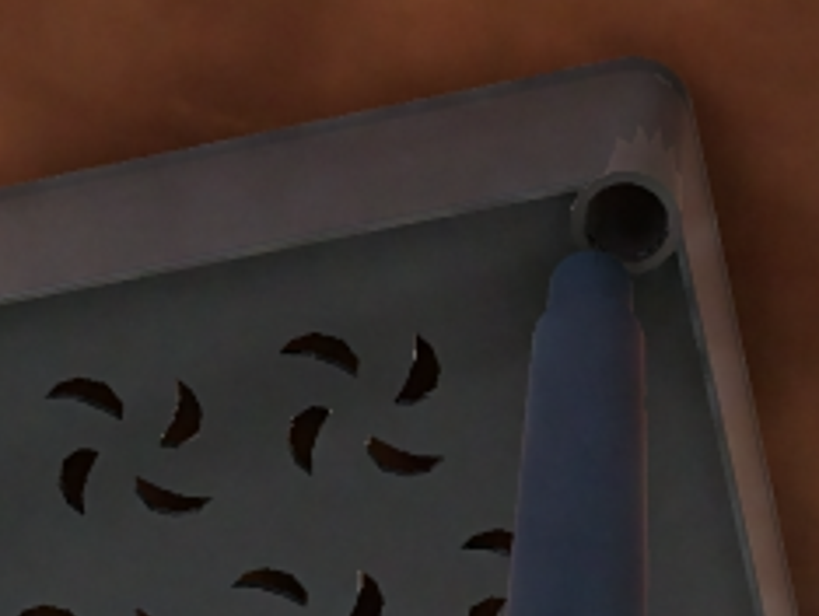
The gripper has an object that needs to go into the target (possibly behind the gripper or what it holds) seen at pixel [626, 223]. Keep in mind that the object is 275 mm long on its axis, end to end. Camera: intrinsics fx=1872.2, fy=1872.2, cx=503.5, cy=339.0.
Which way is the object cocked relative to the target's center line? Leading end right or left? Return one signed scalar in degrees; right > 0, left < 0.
-2

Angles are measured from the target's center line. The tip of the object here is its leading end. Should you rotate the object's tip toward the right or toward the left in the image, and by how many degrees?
Toward the right, 2°

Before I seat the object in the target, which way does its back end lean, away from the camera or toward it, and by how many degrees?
Away from the camera, by 4 degrees.

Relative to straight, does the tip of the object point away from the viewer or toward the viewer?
toward

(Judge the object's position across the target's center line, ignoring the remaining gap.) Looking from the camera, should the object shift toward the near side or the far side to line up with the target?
Near side

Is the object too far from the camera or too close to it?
Too far from the camera, by 9.8 mm.
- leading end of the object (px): (590, 288)
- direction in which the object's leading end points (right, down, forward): [0.06, -0.46, 0.88]
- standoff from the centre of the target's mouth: 2.7 mm
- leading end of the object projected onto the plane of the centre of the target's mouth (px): (591, 281)
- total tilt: 4 deg
